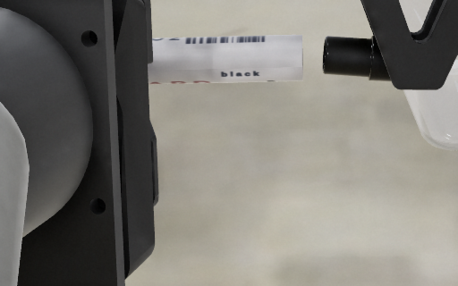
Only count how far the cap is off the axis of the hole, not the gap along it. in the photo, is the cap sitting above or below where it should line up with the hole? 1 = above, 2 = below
1
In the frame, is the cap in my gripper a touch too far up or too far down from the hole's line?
up
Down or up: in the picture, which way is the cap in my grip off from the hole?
up
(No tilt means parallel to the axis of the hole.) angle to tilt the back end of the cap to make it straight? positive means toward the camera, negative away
+3°
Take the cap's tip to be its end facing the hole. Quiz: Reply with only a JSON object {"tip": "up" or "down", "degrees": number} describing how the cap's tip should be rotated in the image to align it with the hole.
{"tip": "down", "degrees": 5}
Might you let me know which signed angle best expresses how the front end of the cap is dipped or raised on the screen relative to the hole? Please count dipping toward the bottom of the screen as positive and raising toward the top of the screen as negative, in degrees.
-5°
